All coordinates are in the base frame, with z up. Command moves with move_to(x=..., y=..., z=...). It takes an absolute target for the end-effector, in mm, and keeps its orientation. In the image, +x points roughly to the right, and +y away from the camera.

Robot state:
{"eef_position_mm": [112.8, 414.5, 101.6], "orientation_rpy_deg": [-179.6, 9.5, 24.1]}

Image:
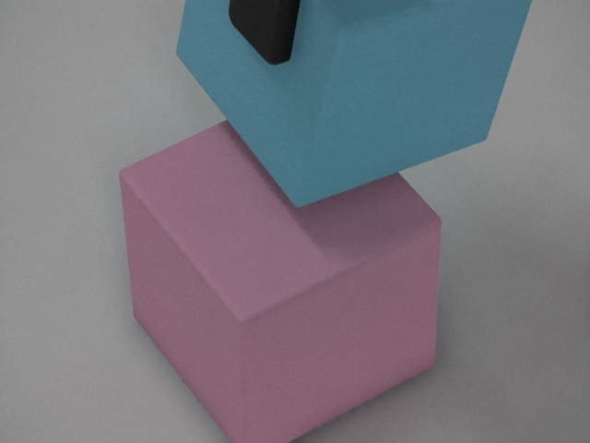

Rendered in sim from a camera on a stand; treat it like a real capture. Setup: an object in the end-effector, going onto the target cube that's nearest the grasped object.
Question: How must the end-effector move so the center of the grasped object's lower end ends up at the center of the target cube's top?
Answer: move_to(x=95.7, y=393.1, z=91.3)
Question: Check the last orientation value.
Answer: [-179.6, 9.5, 24.1]
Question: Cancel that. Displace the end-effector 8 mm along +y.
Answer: move_to(x=112.8, y=422.5, z=101.6)
